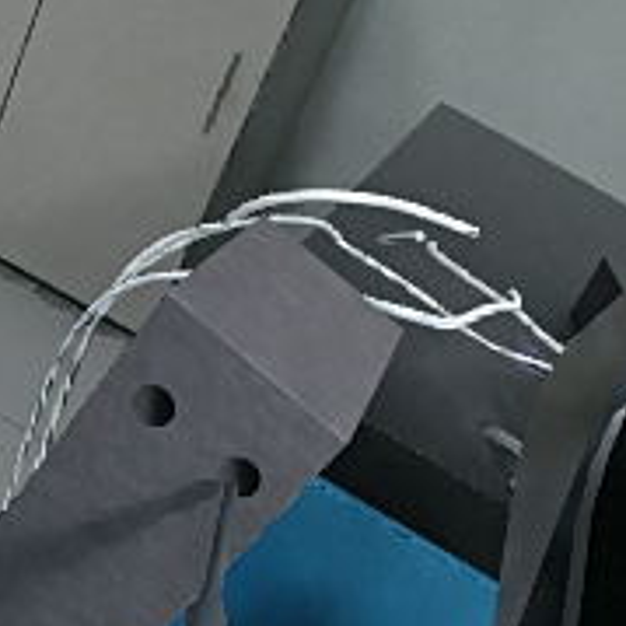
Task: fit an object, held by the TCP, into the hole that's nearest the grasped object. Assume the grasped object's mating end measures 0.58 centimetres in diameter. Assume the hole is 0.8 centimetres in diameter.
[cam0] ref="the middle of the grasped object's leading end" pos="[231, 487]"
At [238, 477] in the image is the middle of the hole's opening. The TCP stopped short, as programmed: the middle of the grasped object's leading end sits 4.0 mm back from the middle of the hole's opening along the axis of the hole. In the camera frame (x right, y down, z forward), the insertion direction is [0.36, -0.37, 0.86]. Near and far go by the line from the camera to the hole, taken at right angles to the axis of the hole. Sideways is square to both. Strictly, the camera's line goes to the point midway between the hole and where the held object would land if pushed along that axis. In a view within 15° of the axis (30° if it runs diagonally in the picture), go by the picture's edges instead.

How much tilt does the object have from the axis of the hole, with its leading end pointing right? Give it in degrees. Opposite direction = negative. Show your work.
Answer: Leading end at [231, 487]
30 mm back along its center line: [209, 604]
If it were straight, that would be at [169, 578]
The difference has a component of 47.5 px right
At about 6.76 px/mm, that's 47.5 / 6.76 = 7.0 mm
Its rear end leans asin(7.0 / 30) = 13° that way, so its leading end points left
Answer: -13
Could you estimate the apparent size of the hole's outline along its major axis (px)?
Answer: 46 px
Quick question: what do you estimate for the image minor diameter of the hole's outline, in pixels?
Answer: 39 px
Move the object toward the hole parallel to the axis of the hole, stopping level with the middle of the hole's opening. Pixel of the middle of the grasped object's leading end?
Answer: [238, 477]
